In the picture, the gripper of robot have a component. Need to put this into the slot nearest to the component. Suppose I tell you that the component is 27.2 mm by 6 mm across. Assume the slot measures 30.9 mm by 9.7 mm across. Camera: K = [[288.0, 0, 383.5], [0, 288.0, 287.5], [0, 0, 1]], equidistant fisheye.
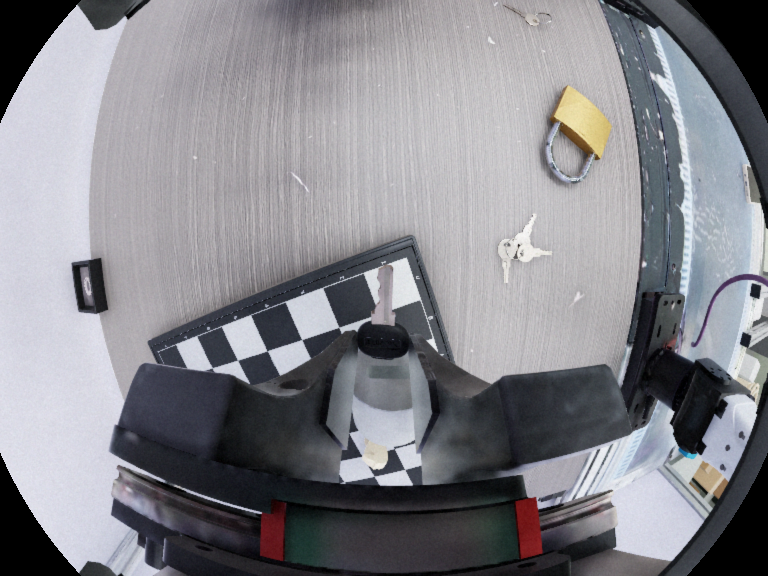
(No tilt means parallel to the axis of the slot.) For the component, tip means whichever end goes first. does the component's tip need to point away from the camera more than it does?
no
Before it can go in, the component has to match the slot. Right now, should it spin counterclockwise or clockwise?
counterclockwise
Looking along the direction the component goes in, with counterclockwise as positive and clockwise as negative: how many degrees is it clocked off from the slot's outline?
-5°
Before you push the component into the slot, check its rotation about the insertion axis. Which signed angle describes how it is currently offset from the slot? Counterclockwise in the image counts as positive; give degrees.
-5°
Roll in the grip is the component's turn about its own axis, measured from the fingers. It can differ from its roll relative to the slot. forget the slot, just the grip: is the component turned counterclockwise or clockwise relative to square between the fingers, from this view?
clockwise
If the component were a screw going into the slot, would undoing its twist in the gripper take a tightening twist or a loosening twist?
It would take a loosening twist of 5 degrees.
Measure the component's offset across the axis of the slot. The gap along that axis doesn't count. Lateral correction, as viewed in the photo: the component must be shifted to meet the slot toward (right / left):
Right
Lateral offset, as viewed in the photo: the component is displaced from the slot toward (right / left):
Left
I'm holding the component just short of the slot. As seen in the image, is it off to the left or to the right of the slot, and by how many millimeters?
To the left, 6 mm
